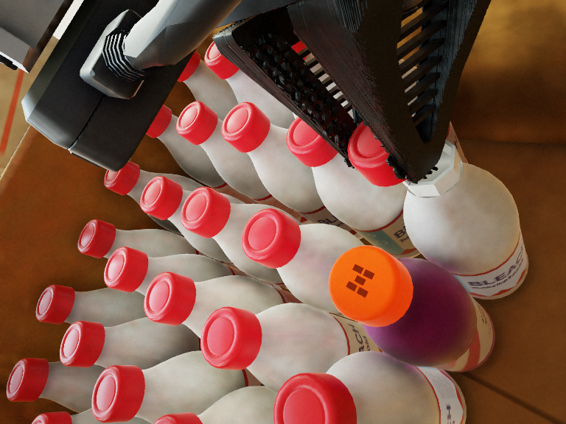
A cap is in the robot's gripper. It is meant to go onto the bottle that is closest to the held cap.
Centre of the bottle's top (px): (423, 159)
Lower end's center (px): (394, 155)
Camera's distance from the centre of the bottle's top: 15.4 cm
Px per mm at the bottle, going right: 2.7
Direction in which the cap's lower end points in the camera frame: [0.66, 0.43, 0.61]
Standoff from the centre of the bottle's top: 0.31 cm
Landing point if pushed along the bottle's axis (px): (396, 159)
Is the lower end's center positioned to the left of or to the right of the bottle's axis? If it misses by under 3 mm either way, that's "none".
Left
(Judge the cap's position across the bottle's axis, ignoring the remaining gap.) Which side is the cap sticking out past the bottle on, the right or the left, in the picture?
left
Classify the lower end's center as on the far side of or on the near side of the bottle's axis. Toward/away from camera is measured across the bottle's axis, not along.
Far side
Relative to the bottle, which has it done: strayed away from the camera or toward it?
away
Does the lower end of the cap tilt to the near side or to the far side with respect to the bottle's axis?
Near side
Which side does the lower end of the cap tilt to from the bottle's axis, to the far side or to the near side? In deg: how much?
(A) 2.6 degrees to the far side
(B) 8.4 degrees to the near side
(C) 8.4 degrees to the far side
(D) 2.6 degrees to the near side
B
